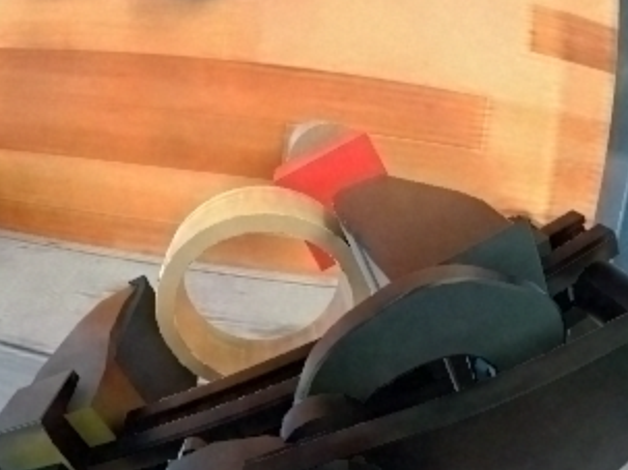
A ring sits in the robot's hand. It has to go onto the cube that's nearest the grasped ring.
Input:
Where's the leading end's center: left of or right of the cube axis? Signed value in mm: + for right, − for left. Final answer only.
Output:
-20.9
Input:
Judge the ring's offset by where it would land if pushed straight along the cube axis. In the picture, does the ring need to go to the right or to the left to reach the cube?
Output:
It needs to go to the right.
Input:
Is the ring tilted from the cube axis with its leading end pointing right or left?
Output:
Left
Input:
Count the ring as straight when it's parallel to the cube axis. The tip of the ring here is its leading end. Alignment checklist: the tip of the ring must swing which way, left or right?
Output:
right
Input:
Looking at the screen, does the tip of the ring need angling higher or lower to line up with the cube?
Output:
Lower
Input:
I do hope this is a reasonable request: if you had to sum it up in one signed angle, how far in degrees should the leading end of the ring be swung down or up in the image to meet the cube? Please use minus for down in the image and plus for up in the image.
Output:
-9°
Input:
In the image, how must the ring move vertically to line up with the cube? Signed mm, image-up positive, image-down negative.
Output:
+9.7 mm
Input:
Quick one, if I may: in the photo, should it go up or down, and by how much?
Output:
Up, 9.7 mm
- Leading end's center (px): x=261, y=276
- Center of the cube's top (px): x=344, y=204
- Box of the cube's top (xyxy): [271, 131, 413, 273]
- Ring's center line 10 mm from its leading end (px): x=262, y=300
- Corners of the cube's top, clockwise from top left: x=271, y=182, x=367, y=131, x=413, y=225, x=321, y=273
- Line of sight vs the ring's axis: 29 deg
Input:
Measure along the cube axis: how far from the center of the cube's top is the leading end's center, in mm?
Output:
Hard to tell when looking along the axis: about 22 to 36 mm. A look from the side would settle it.
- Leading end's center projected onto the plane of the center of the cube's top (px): x=268, y=238
